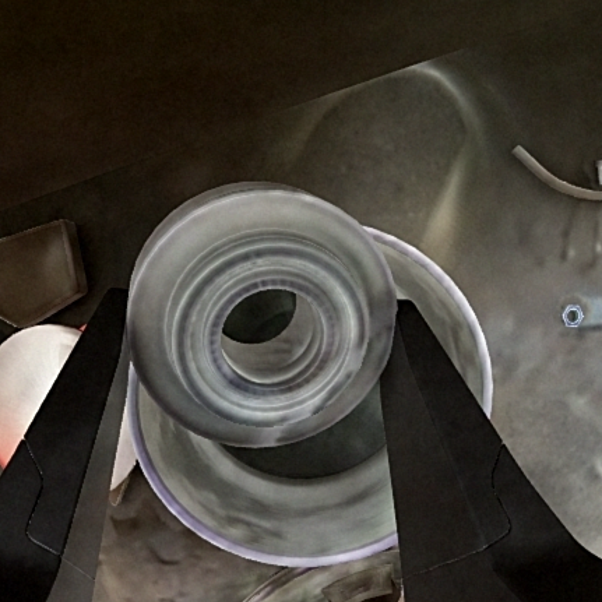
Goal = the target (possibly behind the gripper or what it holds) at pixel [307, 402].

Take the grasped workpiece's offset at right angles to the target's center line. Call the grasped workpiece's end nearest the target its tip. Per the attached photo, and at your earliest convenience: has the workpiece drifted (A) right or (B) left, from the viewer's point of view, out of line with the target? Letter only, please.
B
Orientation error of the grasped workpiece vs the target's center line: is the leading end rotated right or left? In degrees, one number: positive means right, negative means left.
-13
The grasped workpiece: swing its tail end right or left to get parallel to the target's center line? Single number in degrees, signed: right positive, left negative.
-13
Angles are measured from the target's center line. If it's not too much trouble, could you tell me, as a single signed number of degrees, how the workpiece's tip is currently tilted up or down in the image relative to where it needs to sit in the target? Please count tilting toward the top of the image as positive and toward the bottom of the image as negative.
+16°
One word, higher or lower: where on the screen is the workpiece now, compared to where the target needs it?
higher
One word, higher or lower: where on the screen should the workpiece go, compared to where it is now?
lower
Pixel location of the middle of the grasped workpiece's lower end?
(253, 303)
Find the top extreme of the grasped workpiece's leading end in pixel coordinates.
(258, 180)
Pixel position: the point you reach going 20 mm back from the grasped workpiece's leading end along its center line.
(270, 336)
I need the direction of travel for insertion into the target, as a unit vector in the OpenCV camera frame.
[0.09, 0.22, 0.97]
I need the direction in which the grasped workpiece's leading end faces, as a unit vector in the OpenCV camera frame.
[-0.14, -0.05, 0.99]
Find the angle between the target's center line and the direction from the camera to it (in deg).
10°
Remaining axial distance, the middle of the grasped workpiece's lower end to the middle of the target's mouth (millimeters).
Hard to tell when looking along the axis: probably 18 to 33 mm. A look from the side would settle it.
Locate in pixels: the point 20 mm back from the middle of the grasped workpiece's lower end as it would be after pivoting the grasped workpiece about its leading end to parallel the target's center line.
(243, 305)
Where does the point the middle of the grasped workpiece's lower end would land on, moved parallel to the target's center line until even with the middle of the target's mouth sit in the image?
(261, 302)
